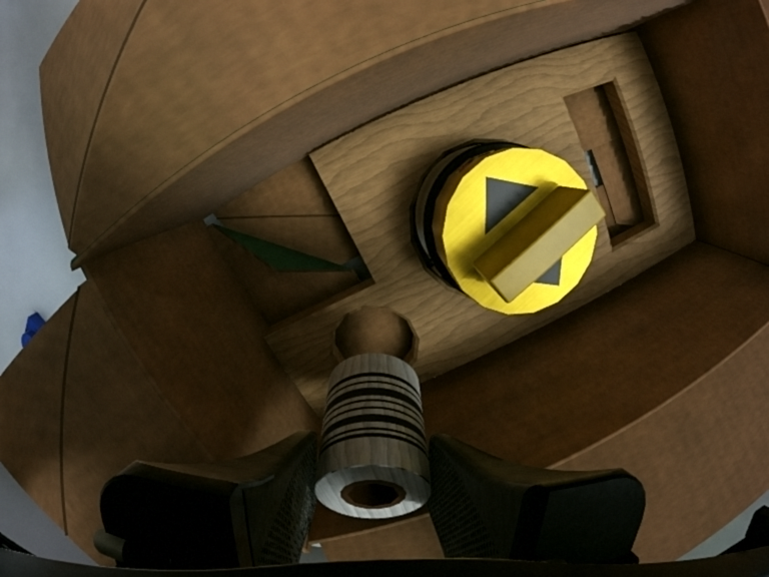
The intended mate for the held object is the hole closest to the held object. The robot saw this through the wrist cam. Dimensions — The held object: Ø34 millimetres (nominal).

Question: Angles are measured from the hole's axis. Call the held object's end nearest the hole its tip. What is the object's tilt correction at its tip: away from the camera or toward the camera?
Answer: The tip needs 11.4° away from the camera.
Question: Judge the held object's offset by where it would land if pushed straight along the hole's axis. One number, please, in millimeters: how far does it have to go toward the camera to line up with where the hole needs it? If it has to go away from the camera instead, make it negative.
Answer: +2.2 mm
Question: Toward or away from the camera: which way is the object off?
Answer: Away from the camera
